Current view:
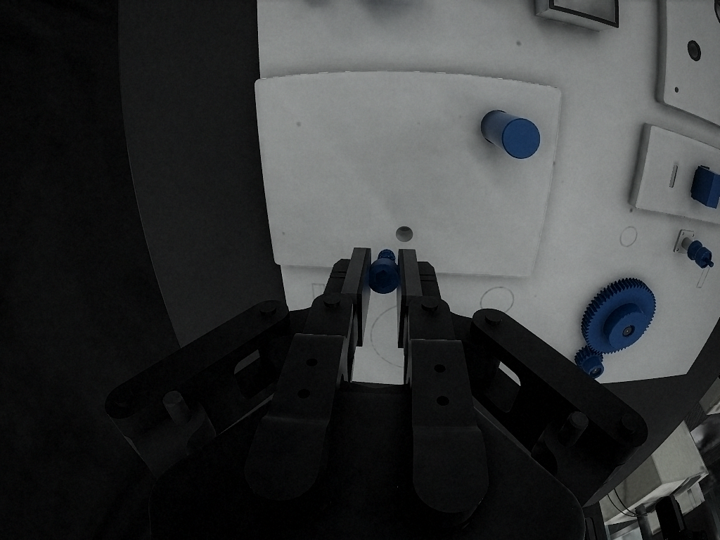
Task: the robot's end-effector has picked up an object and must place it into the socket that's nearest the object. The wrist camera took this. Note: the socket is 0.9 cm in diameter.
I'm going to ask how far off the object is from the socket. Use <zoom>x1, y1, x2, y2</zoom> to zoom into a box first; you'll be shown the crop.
<zoom>340, 210, 440, 310</zoom>
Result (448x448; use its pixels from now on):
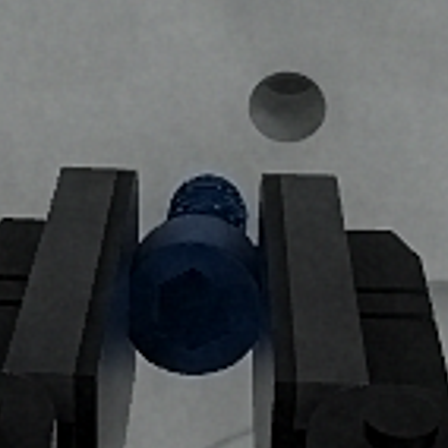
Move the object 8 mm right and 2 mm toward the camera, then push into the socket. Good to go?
Not yet. Swing the object's rear end 10.5° away from the camera, pivoting on its leading end. Then make that move, and slide it straight in.
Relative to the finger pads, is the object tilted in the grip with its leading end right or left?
Right
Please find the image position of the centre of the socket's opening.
(287, 108)
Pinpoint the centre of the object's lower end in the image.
(208, 212)
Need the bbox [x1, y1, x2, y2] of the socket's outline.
[249, 73, 324, 142]
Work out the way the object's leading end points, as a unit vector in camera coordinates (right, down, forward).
[0.12, -0.34, 0.93]
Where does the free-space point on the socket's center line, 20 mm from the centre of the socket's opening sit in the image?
(284, 185)
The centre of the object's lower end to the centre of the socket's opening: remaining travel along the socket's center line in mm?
24 mm
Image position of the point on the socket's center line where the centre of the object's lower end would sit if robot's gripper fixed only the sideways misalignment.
(283, 205)
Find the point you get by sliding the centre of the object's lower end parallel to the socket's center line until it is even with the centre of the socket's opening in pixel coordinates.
(220, 114)
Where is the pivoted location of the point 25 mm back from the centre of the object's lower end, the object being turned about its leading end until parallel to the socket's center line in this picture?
(191, 343)
